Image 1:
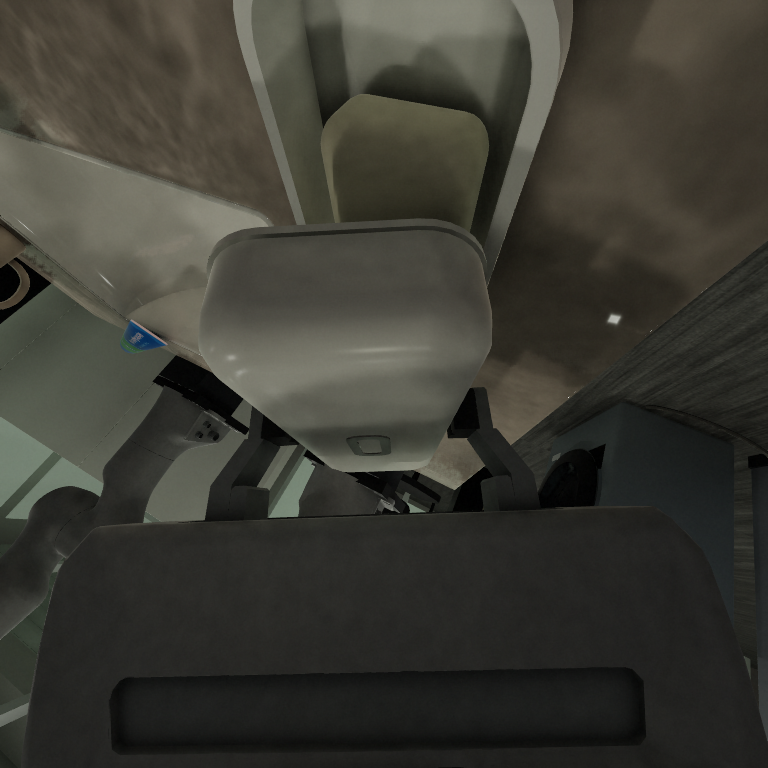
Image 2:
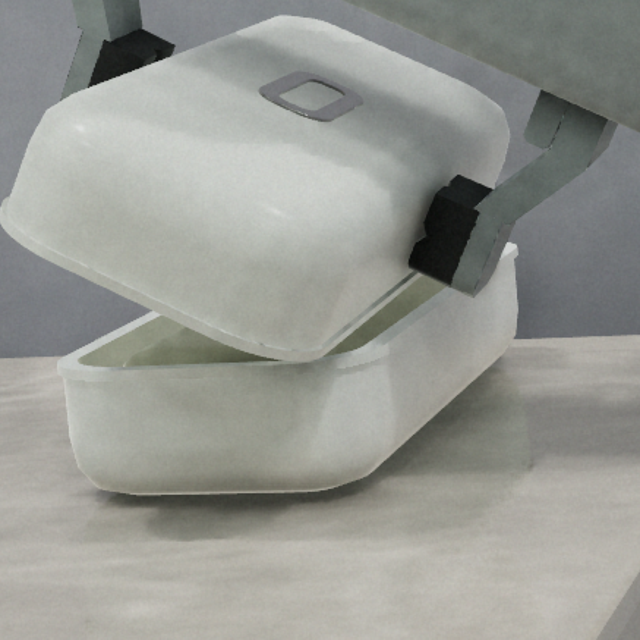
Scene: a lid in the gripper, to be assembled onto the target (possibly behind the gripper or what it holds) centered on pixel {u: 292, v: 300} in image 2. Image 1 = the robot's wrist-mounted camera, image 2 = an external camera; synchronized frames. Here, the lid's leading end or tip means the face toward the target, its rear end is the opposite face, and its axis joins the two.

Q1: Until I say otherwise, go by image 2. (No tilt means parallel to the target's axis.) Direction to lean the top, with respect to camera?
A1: Away from the camera.
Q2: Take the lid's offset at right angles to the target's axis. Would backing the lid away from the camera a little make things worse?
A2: No
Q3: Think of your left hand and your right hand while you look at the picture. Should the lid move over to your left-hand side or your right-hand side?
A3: It should move over to the right-hand side.
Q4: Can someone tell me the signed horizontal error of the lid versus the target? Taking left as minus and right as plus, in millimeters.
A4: -3.9 mm
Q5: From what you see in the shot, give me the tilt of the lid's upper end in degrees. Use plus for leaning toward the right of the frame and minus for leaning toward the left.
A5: 25°
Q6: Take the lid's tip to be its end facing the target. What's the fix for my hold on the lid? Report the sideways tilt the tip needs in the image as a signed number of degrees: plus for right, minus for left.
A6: 25°
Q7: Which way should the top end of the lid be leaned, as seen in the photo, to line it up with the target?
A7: Left
